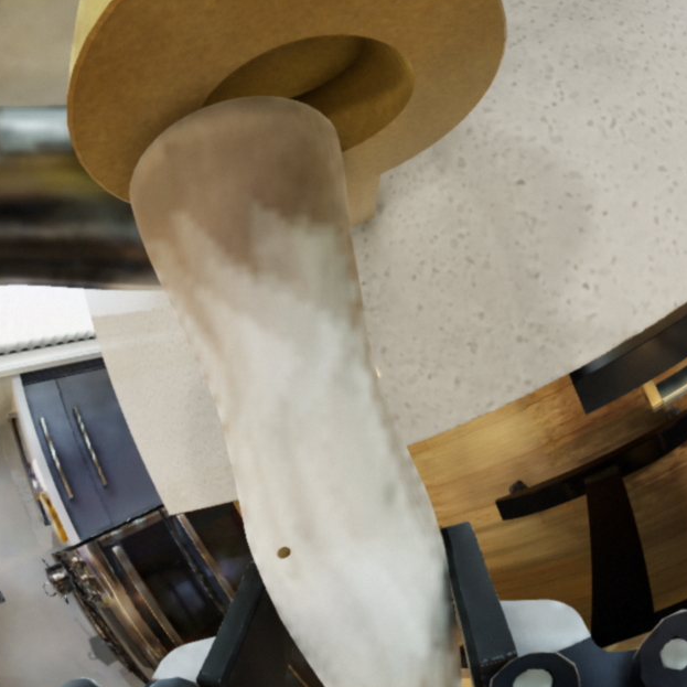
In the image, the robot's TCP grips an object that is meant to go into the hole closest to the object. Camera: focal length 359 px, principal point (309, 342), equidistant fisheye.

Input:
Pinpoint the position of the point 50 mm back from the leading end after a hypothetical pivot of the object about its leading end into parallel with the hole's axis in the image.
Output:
(290, 373)
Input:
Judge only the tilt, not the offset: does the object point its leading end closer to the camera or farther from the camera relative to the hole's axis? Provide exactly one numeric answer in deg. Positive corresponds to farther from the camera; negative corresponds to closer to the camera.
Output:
-2
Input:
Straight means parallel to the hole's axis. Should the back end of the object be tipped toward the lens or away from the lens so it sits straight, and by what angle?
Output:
Toward the lens, 2°
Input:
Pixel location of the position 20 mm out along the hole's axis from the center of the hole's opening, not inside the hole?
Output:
(335, 190)
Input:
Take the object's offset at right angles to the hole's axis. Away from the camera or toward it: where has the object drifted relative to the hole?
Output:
Away from it
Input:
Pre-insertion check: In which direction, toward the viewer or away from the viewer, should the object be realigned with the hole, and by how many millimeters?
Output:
Toward the viewer, 1.8 mm
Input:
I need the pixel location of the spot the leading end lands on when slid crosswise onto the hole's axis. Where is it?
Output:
(308, 121)
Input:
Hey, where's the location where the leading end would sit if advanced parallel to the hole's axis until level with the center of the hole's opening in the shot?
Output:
(224, 146)
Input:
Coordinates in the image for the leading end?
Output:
(226, 152)
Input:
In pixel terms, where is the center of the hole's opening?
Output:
(305, 115)
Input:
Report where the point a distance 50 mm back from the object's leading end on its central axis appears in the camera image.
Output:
(293, 372)
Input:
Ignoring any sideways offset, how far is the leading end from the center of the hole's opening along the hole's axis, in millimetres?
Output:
1.8 mm
